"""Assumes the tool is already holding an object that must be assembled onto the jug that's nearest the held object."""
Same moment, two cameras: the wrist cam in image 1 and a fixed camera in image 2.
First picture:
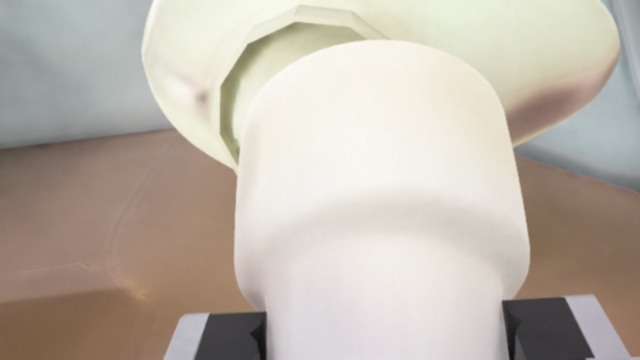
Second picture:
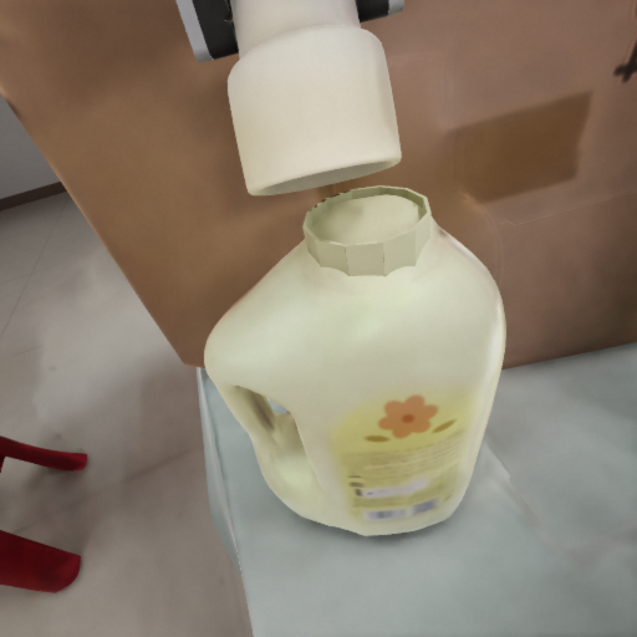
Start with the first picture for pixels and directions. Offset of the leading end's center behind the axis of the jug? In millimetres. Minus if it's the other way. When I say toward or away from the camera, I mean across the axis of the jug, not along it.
-1.7
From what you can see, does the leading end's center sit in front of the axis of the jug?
yes
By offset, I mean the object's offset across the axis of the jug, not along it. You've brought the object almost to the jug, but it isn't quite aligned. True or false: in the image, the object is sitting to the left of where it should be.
False
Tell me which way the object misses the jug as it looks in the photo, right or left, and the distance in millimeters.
Right, 13.9 millimeters
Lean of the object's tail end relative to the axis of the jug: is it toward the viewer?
no
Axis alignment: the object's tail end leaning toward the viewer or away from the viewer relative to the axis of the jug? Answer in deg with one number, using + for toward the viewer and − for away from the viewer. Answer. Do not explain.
-24
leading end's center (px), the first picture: (372, 141)
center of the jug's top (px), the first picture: (314, 120)
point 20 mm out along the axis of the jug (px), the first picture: (308, 151)
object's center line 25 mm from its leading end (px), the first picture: (377, 232)
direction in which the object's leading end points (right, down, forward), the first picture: [0.01, -0.76, 0.65]
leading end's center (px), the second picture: (324, 180)
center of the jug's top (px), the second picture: (364, 212)
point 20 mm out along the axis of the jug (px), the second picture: (359, 161)
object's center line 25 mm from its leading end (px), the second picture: (310, 106)
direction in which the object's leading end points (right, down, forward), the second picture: [0.20, 0.94, 0.29]
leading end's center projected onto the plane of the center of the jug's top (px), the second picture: (330, 218)
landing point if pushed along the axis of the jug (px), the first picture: (371, 118)
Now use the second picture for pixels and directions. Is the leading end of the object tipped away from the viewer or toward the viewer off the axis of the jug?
toward
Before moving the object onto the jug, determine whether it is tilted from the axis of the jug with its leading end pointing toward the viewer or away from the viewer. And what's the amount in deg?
24° toward
